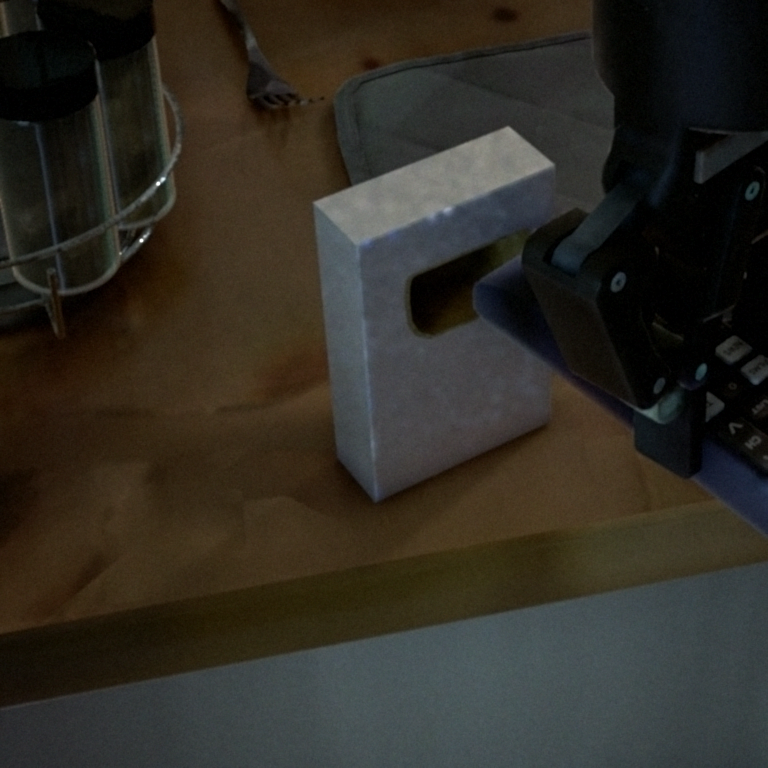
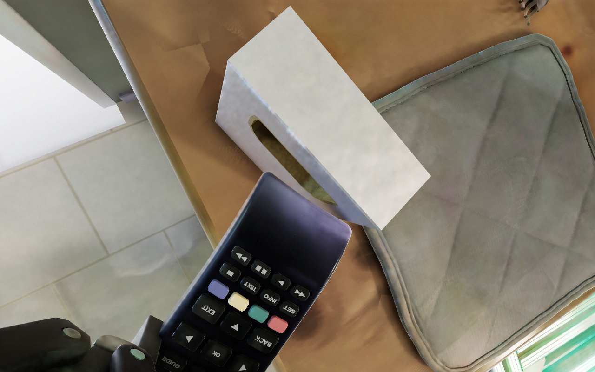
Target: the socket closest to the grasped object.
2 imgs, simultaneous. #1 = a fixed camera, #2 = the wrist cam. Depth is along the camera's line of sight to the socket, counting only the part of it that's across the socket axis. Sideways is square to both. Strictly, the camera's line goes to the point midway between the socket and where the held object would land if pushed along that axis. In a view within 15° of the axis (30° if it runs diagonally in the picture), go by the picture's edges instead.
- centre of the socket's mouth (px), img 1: (468, 287)
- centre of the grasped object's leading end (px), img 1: (515, 265)
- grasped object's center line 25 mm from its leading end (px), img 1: (570, 307)
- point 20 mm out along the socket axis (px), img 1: (501, 319)
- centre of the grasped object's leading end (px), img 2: (309, 197)
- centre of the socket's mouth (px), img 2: (288, 162)
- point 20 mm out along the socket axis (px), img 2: (254, 196)
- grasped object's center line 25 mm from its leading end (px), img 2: (274, 247)
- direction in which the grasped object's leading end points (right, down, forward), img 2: [0.57, -0.82, 0.00]
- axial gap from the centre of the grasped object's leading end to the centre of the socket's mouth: 4.5 mm
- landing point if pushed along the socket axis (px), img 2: (317, 190)
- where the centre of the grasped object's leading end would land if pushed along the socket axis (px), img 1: (507, 259)
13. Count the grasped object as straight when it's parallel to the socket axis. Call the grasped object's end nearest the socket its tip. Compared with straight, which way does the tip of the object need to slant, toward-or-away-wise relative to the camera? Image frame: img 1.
Away from the camera
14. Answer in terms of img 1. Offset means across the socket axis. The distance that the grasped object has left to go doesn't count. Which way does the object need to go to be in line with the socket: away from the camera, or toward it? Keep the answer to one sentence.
It needs to go toward the camera.
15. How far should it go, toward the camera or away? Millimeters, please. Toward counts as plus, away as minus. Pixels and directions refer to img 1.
+4.8 mm
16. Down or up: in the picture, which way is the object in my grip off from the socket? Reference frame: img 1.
up
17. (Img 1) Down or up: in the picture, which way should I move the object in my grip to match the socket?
down
